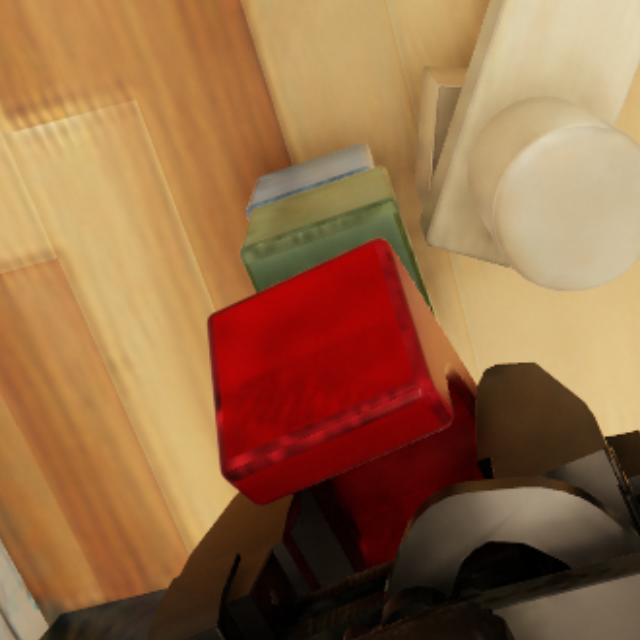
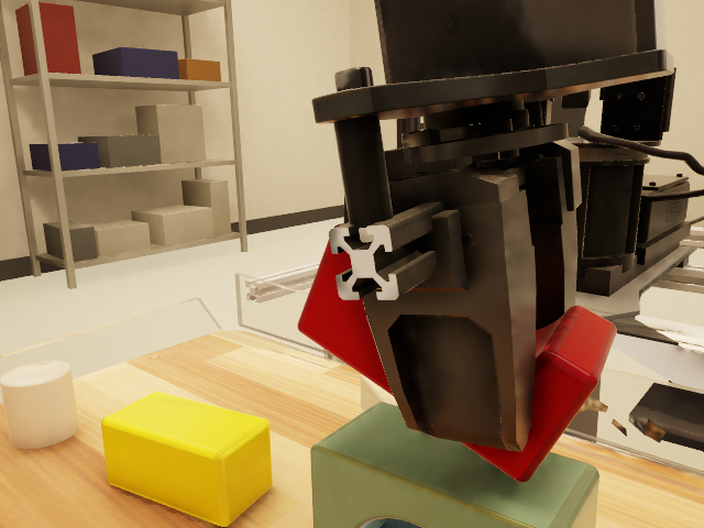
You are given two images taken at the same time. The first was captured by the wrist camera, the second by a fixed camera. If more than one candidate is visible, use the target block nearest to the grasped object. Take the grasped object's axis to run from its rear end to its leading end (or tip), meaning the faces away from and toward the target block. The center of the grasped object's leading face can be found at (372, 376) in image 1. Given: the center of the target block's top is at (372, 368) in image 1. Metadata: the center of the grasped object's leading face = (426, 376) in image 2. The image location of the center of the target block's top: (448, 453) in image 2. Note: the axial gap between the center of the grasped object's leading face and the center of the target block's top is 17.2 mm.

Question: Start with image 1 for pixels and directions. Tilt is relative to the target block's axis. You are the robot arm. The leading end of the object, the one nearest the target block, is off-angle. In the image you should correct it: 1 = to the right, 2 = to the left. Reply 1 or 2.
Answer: 1
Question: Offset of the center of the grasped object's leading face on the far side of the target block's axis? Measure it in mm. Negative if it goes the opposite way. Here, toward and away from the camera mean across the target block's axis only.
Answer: -7.0
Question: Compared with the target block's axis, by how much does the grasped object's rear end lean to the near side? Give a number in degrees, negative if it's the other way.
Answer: -25
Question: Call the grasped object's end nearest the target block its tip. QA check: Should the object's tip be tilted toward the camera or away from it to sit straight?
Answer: The tip should be tilted 25° away from the camera.
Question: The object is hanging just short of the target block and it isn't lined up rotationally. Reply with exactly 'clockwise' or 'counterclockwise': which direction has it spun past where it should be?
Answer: counterclockwise
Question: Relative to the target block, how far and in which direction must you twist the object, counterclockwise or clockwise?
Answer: Twist it 7° clockwise.
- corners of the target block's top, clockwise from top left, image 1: (235, 255), (395, 199), (491, 467), (352, 514)
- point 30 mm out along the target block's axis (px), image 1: (380, 451)
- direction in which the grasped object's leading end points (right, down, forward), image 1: [-0.24, -0.71, 0.66]
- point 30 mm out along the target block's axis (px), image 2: (449, 332)
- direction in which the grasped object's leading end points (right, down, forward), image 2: [-0.32, 0.83, 0.45]
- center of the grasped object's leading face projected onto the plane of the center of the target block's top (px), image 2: (426, 442)
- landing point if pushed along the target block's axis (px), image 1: (368, 335)
